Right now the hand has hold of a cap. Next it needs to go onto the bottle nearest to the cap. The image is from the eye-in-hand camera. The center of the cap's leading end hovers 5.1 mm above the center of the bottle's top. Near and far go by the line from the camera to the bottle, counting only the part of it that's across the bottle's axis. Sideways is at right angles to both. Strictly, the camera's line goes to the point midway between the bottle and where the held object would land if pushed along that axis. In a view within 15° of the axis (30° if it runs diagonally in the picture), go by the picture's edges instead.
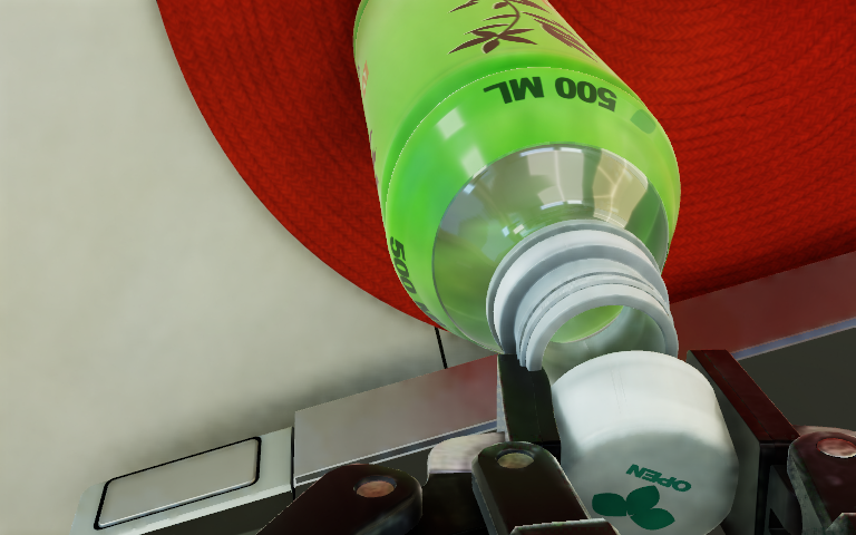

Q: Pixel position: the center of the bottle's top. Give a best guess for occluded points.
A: (604, 360)
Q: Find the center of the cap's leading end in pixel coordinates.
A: (624, 416)
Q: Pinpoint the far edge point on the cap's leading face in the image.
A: (652, 472)
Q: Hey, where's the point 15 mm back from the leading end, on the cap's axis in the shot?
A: (641, 485)
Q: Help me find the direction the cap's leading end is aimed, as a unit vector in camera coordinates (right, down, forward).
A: [0.00, -0.58, 0.82]
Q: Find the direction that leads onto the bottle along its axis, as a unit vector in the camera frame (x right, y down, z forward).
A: [-0.11, -0.48, 0.87]
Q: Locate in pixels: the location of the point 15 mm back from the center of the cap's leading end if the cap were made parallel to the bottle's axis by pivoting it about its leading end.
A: (653, 477)
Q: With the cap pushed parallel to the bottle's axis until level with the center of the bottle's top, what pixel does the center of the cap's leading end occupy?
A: (616, 398)
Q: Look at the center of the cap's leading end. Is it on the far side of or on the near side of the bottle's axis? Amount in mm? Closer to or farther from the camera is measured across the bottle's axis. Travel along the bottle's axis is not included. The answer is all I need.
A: far side, 8 mm
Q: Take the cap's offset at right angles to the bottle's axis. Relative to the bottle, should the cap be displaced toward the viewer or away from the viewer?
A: Toward the viewer
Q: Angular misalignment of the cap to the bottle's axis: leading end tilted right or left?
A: right
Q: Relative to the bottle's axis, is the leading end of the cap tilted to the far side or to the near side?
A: near side
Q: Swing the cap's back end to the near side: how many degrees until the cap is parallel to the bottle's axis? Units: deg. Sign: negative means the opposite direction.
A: +3
